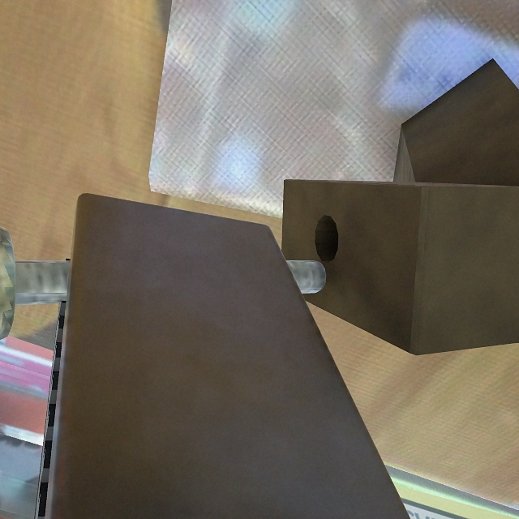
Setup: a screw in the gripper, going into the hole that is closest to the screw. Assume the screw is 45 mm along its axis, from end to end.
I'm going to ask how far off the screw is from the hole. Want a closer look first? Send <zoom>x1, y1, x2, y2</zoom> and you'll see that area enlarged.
<zoom>190, 150, 420, 380</zoom>
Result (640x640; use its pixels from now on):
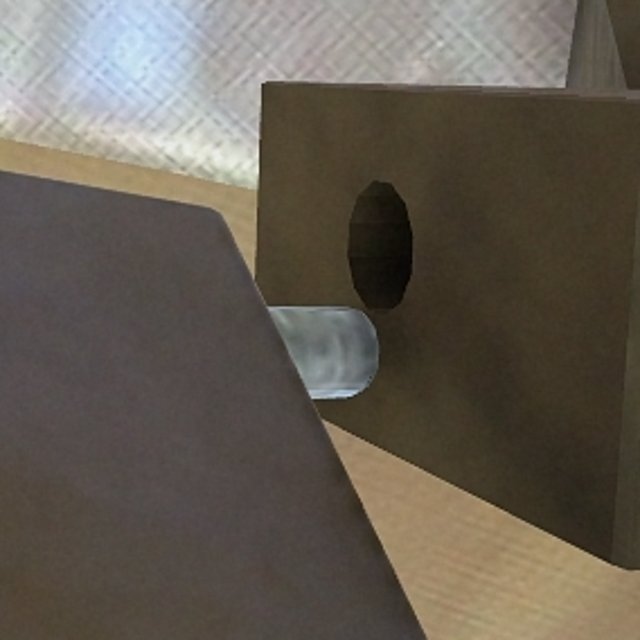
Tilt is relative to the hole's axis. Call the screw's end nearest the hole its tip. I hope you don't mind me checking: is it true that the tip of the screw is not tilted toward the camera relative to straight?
Yes
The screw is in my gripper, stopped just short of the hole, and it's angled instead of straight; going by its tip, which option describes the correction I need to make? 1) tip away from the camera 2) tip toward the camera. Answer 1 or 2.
2
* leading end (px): [355, 351]
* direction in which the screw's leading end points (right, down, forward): [0.85, 0.00, 0.53]
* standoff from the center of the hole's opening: 2 mm
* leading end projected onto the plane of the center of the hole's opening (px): [386, 349]
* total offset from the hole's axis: 5 mm
